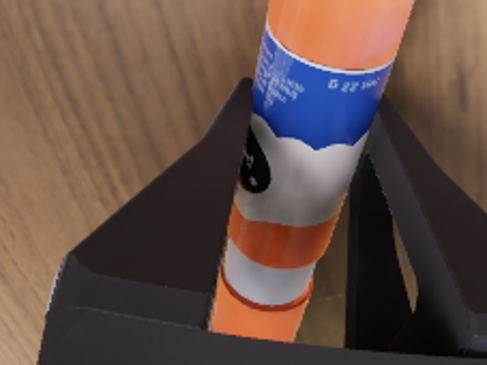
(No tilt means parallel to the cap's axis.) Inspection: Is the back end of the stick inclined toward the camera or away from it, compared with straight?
The back end is inclined 5° toward the camera.

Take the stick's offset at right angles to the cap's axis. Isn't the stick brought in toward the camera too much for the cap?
Yes

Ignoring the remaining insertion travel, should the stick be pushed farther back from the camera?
Yes.

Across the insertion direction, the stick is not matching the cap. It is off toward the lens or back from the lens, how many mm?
Toward the lens, 4.3 mm.
